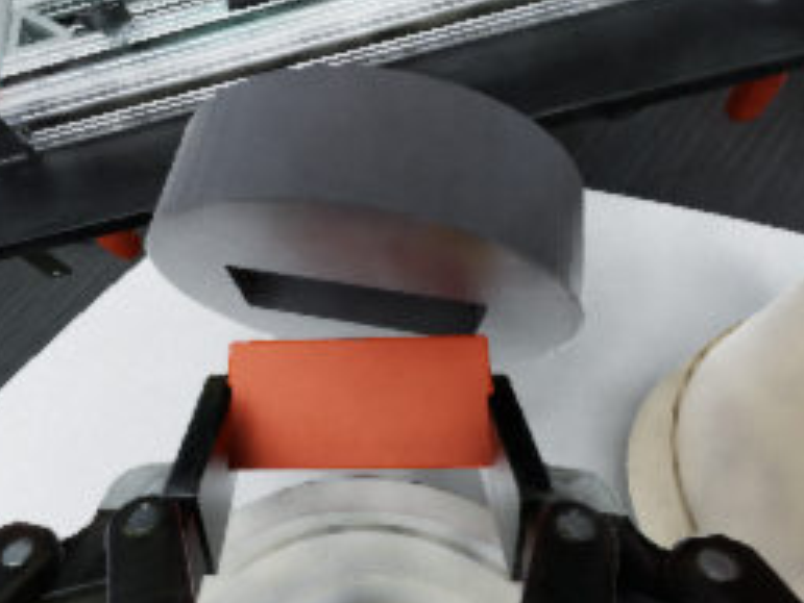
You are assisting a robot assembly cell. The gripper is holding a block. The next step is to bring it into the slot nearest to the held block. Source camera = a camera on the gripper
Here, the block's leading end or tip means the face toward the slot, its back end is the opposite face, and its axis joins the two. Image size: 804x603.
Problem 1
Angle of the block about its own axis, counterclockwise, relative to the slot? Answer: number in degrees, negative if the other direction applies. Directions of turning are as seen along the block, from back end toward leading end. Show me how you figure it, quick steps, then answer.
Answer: Across its leading end, its midline runs from [241, 347] to [478, 341]
Matched to the slot, that would run from [241, 347] to [478, 340]
So it's rolled about 1° clockwise
Final answer: -1
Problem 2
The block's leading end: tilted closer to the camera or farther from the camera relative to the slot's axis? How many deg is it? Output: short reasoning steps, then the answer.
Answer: If it were straight, the block would be seen about 75° from end-on
It's seen about 84° from end-on
Its back end leans 84 - 75 = 9° farther from the camera, so its leading end points closer to the camera
Final answer: Closer, 9°
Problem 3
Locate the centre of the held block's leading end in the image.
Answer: [357, 344]
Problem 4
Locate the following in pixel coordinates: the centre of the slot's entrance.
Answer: [354, 305]
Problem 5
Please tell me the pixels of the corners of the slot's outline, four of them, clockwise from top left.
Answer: [223, 264], [489, 305], [472, 342], [249, 306]
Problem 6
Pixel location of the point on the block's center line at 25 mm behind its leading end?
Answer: [361, 452]
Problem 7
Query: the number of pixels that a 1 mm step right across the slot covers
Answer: 4.0
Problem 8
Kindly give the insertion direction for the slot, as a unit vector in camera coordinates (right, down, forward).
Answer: [0.19, -0.87, 0.45]
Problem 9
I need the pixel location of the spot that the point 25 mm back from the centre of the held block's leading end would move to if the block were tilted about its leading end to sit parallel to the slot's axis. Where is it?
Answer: [339, 449]
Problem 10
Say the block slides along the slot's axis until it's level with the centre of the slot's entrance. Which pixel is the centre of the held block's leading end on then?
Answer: [363, 309]
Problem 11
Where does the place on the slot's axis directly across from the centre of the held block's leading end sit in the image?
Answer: [348, 340]
